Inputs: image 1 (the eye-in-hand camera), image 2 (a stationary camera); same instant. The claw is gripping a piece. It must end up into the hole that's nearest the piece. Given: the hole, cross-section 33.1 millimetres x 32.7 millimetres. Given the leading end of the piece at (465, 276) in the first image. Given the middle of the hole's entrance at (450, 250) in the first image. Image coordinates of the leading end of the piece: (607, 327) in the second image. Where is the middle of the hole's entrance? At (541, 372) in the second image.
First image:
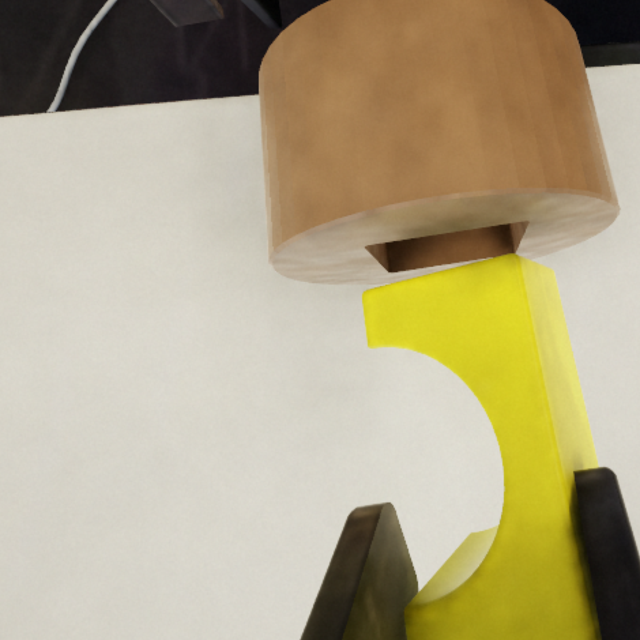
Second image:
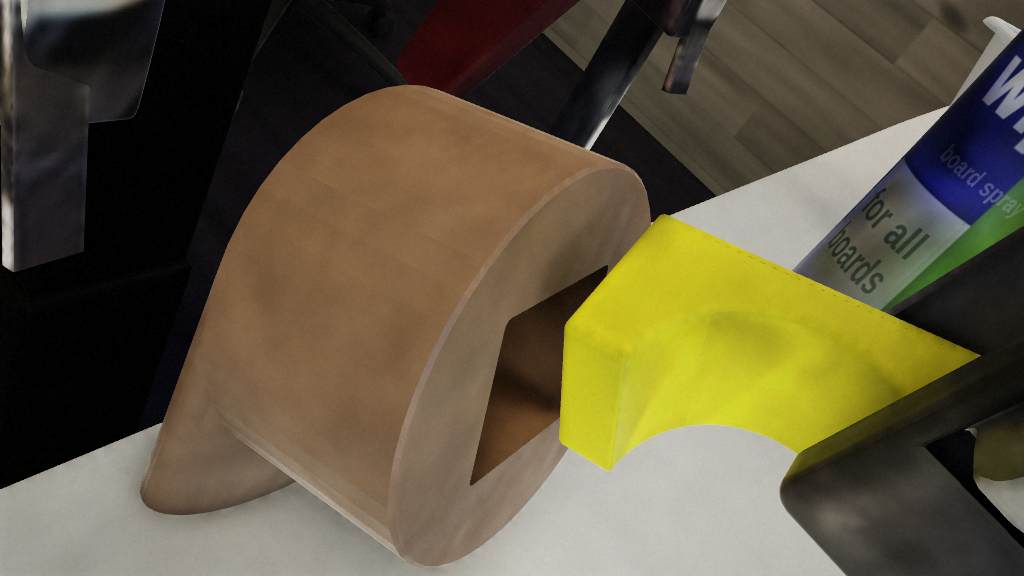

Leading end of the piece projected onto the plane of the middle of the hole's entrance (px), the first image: (459, 236)
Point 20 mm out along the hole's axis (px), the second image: (643, 428)
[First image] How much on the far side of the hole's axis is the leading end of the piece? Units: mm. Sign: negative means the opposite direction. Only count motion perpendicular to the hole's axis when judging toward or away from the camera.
-12.5
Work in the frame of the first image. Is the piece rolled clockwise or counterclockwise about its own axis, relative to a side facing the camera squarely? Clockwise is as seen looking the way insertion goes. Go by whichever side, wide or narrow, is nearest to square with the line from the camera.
Counterclockwise
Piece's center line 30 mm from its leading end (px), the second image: (782, 416)
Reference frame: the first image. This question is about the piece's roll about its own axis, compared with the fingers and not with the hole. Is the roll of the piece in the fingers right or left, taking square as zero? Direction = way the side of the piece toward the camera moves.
Left
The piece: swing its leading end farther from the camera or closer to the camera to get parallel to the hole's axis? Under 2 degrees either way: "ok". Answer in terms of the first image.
ok
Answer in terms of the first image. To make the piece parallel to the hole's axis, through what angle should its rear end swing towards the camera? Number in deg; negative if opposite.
0.7
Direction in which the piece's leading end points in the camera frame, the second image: [-0.81, -0.41, 0.41]
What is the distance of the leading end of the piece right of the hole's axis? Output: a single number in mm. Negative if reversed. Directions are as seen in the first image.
2.2
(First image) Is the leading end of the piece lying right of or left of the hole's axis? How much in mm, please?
Right, 2.2 mm
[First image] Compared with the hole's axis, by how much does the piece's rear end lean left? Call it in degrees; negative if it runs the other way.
-1.0
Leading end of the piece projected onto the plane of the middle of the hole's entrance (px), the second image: (564, 306)
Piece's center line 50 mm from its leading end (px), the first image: (516, 563)
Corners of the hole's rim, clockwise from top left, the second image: (506, 320), (610, 262), (567, 411), (467, 490)
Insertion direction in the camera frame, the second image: [-0.81, -0.41, 0.43]
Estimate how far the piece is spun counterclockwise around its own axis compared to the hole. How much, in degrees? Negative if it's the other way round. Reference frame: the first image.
21.9
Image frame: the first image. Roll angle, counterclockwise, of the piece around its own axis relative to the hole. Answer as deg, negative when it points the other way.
21.9
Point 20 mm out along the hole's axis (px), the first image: (464, 340)
